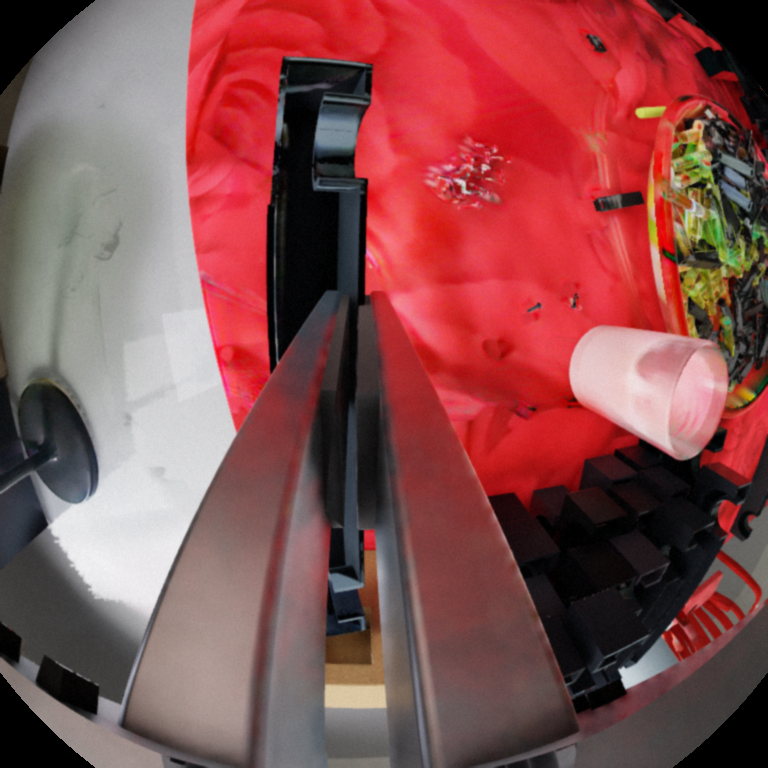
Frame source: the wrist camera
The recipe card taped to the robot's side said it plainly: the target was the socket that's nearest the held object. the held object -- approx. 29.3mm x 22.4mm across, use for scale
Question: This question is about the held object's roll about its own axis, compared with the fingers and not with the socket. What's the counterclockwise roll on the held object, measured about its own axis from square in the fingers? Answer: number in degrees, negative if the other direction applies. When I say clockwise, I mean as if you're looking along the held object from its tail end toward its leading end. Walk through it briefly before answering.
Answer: Across its leading end, its midline runs from (309, 613) to (357, 605)
Square in the fingers, that would run from (309, 608) to (357, 609)
So it's rolled about 14° counterclockwise
Final answer: 14
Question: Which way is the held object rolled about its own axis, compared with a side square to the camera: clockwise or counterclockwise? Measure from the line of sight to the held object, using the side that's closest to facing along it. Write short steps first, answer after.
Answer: Across its leading end, its midline runs from (309, 613) to (357, 605)
Square to the camera, that would run from (309, 611) to (357, 606)
So it's rolled about 5° counterclockwise
Final answer: Counterclockwise
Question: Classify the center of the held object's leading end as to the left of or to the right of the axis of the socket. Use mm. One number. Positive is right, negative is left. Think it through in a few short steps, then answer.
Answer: Leading end at (333, 609), socket at (341, 633)
Gap along the axis ≈ 12.0 mm
Pushed straight in, it lands at (335, 623)
Its miss has a component of 4.4 px left
Scale that way ≈ 2.1 px/mm
Offset = 4.4 / 2.1 = 2.1 mm
Final answer: -2.1
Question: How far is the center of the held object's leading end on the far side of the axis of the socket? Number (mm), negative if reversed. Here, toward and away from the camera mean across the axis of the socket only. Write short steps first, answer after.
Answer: Leading end at (333, 609), socket at (341, 633)
Gap along the axis ≈ 12.0 mm
Pushed straight in, it lands at (335, 623)
Its miss has a component of 11.0 px to the far side
Scale that way ≈ 1.6 px/mm
Offset = 11.0 / 1.6 = 6.9 mm
Final answer: 6.9
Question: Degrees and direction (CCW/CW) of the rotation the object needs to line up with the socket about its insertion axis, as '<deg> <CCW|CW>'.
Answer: 15 CW
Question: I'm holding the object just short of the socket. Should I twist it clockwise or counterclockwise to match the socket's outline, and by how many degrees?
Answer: Clockwise, 15 degrees.
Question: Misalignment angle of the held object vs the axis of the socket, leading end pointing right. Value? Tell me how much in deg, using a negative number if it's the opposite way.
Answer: 0
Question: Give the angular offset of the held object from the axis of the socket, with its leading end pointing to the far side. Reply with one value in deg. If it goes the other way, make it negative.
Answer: 4
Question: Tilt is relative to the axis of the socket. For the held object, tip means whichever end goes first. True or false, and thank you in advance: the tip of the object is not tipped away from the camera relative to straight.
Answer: False
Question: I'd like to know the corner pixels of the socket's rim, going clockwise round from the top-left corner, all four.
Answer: (314, 605), (370, 606), (372, 664), (307, 662)
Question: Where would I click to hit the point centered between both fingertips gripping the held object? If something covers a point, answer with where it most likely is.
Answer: (354, 343)
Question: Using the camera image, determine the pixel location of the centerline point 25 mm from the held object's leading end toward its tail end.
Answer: (329, 578)
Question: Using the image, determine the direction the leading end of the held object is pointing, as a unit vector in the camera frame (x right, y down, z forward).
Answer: [-0.03, 0.95, 0.31]
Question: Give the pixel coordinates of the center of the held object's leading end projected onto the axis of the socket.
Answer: (339, 620)
